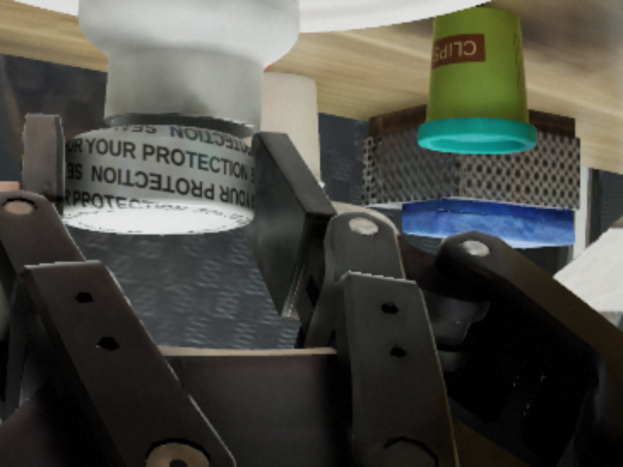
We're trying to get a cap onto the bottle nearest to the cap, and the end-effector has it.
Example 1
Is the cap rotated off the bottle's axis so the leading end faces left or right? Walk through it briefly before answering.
Leading end at (155, 147)
10 mm back along its center line: (155, 196)
If it were straight, that would be at (151, 196)
The difference has a component of 3.7 px right
At about 4.98 px/mm, that's 3.7 / 4.98 = 0.7 mm
Its rear end leans asin(0.7 / 10) = 4° that way, so its leading end points left
So: left

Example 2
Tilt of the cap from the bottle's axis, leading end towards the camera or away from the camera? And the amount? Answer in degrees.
away, 6 degrees

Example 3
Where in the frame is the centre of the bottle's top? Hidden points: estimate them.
(182, 127)

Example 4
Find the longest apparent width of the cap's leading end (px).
191 px

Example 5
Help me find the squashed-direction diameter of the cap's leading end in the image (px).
45 px

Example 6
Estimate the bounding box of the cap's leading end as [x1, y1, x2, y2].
[60, 122, 251, 167]

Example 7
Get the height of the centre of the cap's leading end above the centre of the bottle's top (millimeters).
4.5 mm

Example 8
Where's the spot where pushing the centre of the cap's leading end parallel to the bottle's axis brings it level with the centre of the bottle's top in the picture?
(157, 125)
